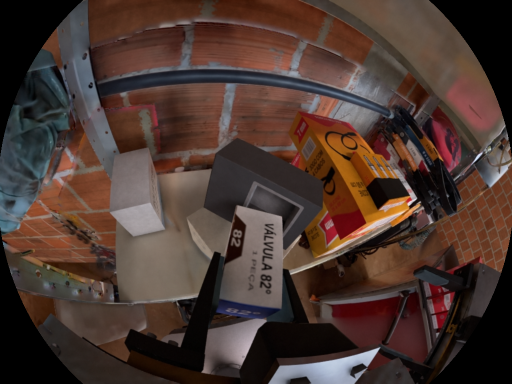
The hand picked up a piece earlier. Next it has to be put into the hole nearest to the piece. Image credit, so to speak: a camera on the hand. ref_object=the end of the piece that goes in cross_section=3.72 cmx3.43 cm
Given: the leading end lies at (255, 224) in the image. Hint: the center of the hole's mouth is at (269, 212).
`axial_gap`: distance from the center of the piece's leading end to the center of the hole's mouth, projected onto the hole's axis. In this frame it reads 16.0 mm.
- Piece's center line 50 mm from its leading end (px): (248, 282)
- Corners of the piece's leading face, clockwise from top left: (236, 204), (284, 216), (270, 241), (229, 231)
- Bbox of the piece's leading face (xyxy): [229, 204, 284, 241]
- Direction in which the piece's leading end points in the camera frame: [0.08, -0.63, 0.78]
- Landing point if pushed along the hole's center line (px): (260, 212)
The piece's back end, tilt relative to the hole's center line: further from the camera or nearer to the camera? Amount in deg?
0°
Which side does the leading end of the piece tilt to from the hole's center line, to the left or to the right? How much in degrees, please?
Left, 14°
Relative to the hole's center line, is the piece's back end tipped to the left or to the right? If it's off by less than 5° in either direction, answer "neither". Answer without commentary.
Right
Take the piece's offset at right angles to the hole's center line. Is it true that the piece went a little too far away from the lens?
Yes
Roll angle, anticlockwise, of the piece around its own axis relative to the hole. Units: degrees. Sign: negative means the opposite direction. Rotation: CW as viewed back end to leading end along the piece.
5
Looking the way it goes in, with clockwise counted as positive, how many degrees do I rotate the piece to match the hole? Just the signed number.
+5
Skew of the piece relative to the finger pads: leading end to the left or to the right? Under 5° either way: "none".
none
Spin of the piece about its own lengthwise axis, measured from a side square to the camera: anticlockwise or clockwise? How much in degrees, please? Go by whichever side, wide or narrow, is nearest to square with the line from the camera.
Clockwise, 11°
